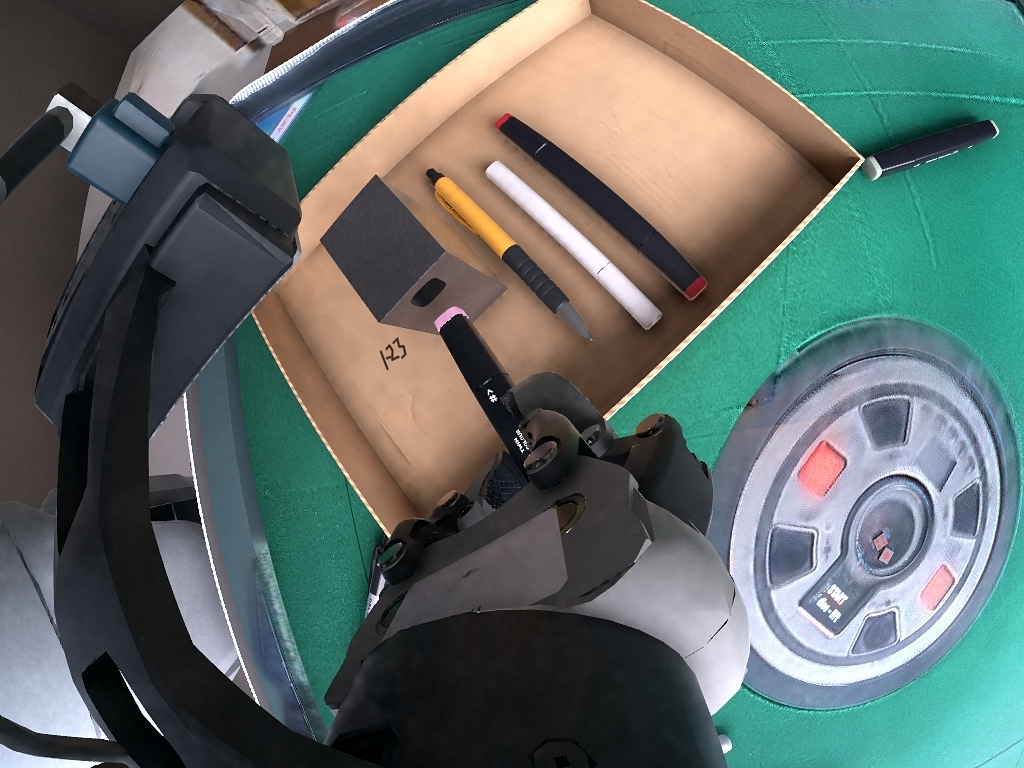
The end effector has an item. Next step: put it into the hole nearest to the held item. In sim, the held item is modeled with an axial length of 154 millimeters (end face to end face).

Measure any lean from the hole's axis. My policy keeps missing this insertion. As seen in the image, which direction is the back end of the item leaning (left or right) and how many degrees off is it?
Left, 7 degrees
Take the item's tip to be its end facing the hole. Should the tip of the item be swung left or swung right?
It should be swung left.
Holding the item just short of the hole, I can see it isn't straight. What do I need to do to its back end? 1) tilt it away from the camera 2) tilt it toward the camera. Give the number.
1
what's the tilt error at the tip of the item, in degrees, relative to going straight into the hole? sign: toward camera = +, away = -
-4°
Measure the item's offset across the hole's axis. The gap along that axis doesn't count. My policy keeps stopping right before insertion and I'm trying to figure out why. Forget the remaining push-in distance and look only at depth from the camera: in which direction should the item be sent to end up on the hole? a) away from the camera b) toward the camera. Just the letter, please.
b
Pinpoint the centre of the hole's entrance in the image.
[428, 292]
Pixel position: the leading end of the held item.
[448, 315]
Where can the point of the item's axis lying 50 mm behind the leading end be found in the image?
[509, 411]
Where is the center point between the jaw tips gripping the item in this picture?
[535, 449]
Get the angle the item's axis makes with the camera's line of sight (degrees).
63°
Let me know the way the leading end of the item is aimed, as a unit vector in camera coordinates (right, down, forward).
[-0.52, -0.81, 0.27]
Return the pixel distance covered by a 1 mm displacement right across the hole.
2.3
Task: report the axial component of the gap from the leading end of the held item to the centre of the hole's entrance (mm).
11.4 mm
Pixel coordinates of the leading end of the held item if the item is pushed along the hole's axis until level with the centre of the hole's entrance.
[433, 297]
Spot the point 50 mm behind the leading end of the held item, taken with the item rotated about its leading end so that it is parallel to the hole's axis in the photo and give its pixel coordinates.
[522, 404]
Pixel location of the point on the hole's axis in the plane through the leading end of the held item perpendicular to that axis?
[443, 311]
